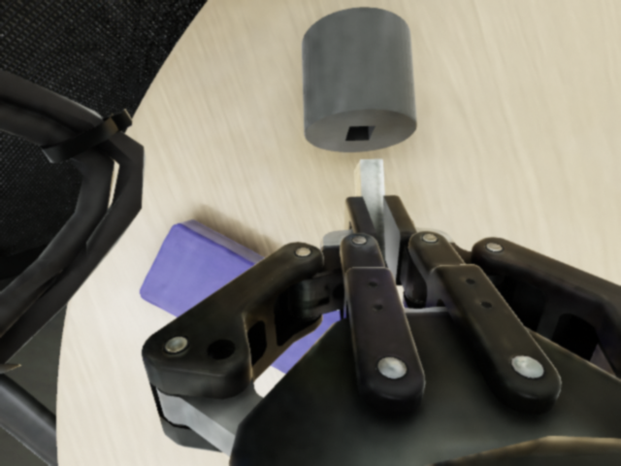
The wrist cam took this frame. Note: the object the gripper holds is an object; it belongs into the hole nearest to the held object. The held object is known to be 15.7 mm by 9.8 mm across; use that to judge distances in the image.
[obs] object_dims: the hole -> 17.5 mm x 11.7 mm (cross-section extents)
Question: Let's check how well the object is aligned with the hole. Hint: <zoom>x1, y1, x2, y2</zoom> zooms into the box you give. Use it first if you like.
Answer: <zoom>270, 60, 430, 220</zoom>
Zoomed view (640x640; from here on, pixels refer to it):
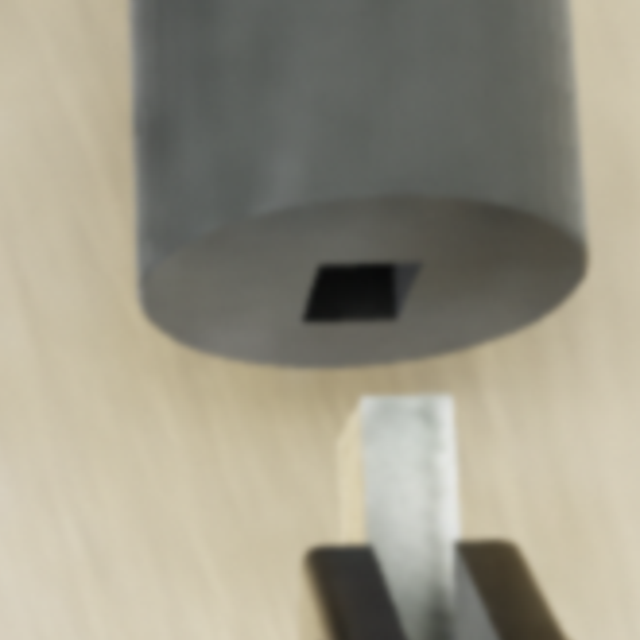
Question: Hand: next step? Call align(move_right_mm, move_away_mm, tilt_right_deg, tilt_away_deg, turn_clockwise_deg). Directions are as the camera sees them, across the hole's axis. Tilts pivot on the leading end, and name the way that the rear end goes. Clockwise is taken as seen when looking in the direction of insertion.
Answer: align(-3.0, 7.9, 0, 0, -1)
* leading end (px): (392, 415)
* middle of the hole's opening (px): (359, 293)
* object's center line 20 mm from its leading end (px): (400, 593)
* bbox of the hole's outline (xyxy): [301, 262, 423, 322]
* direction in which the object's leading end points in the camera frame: [-0.02, -0.99, 0.15]
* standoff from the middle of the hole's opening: 0.0175 m
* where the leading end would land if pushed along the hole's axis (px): (384, 264)
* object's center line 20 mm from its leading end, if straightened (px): (401, 593)
